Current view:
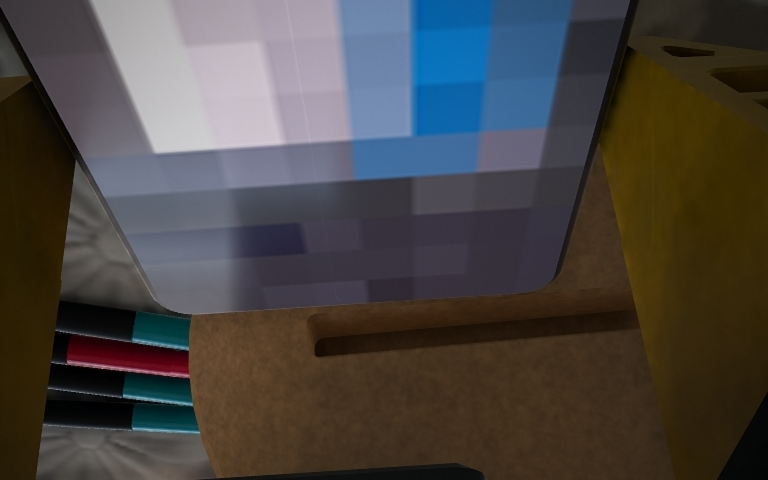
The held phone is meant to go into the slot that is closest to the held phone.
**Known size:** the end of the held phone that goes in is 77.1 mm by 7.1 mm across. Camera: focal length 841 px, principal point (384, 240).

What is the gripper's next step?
Tilt the held phone's back end 5.9 degrees to the near side, pivoting on its leading end. Move the held phone 26.9 mm right and 3.8 mm to the far side. Then guide it straight in.
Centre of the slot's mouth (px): (487, 319)
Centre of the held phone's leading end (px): (358, 292)
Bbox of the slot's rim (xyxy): [306, 284, 671, 354]
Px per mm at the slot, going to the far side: 4.2
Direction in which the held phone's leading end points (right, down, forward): [0.03, 0.54, 0.84]
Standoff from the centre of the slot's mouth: 23.5 mm
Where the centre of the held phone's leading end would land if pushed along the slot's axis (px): (365, 334)
